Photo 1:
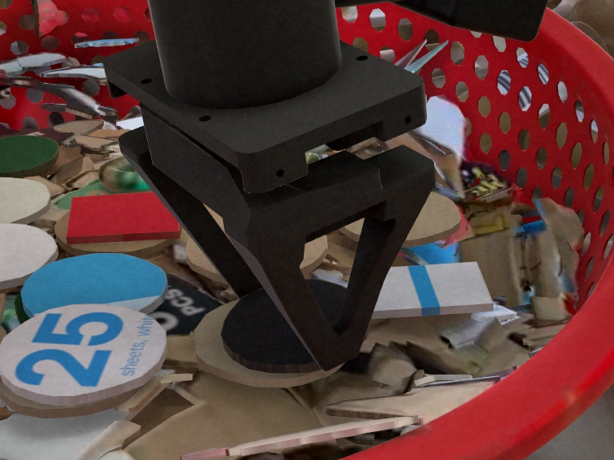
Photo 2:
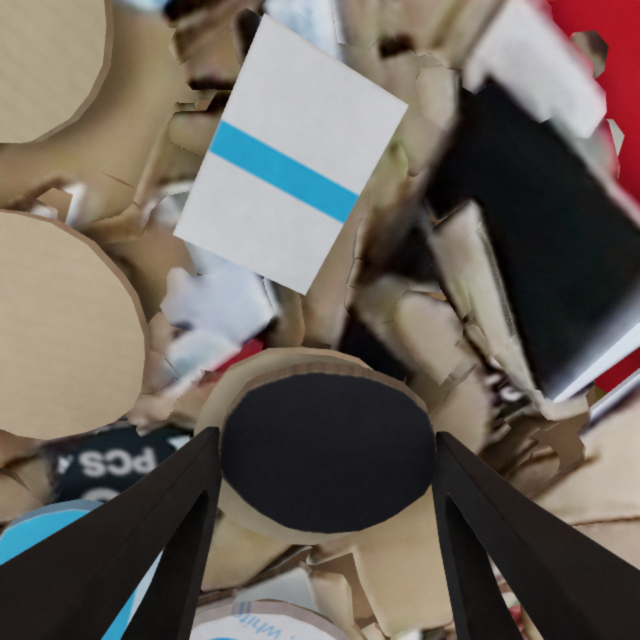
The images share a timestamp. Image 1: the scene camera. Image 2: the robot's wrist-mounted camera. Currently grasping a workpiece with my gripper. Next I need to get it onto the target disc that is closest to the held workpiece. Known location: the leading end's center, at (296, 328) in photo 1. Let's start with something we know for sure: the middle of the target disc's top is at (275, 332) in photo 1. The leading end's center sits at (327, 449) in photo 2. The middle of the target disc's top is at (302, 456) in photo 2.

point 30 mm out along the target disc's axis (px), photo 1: (272, 260)
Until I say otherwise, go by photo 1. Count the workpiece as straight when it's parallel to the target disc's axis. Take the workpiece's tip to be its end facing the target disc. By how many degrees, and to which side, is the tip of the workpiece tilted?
6° to the right
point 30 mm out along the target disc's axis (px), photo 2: (293, 548)
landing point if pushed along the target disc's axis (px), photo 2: (327, 440)
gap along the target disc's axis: 3.6 mm
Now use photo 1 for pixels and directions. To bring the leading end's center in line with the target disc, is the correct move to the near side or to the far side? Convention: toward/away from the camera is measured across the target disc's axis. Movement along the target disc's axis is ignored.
far side
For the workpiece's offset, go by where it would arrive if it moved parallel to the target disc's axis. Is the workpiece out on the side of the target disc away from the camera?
No
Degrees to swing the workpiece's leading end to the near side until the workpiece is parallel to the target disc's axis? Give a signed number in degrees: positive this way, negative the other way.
3
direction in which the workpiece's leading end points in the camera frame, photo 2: [0.03, -0.46, 0.89]
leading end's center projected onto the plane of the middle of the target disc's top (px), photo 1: (296, 336)
